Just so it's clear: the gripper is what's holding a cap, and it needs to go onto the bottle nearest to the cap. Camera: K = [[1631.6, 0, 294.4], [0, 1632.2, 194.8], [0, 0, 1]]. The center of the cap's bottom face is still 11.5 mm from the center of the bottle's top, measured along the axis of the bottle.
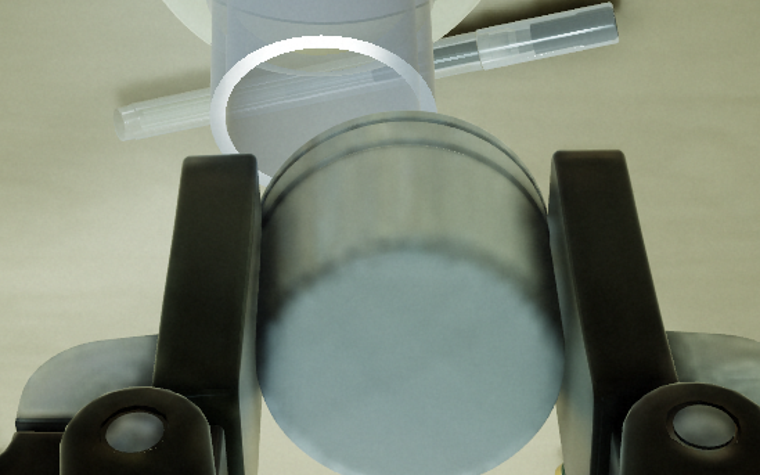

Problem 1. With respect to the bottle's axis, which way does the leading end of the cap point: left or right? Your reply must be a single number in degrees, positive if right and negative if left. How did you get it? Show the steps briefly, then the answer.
Leading end at (399, 238)
20 mm back along its center line: (403, 345)
If it were straight, that would be at (404, 391)
The difference has a component of 1.7 px left
At about 10.33 px/mm, that's 1.7 / 10.33 = 0.2 mm
Its rear end leans asin(0.2 / 20) = 1° that way, so its leading end points right
So: 1

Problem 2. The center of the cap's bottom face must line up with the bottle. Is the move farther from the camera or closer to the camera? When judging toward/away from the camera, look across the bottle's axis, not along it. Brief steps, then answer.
Leading end at (399, 238), bottle at (324, 121)
Gap along the axis ≈ 11.5 mm
Pushed straight on, it lands at (396, 161)
Its miss has a component of 40.5 px farther from the camera
Scale that way ≈ 6.42 px/mm
Offset = 40.5 / 6.42 = 6.3 mm
So: closer

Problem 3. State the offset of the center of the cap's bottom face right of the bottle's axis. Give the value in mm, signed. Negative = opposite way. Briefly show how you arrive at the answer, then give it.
Leading end at (399, 238), bottle at (324, 121)
Gap along the axis ≈ 11.5 mm
Pushed straight on, it lands at (396, 161)
Its miss has a component of 72.0 px right
Scale that way ≈ 9.1 px/mm
Offset = 72.0 / 9.1 = 7.9 mm
So: 7.9

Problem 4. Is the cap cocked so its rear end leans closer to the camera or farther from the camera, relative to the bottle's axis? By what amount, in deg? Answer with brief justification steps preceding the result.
If it were straight, the cap would be seen about 49° from end-on
It's seen about 31° from end-on
Its rear end leans 49 - 31 = 18° closer to the camera, so its leading end points farther from the camera
So: closer, 18°
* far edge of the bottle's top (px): (327, 200)
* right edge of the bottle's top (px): (440, 120)
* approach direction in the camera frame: [0.02, -0.73, 0.68]
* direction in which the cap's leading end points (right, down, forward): [0.04, -0.49, 0.87]
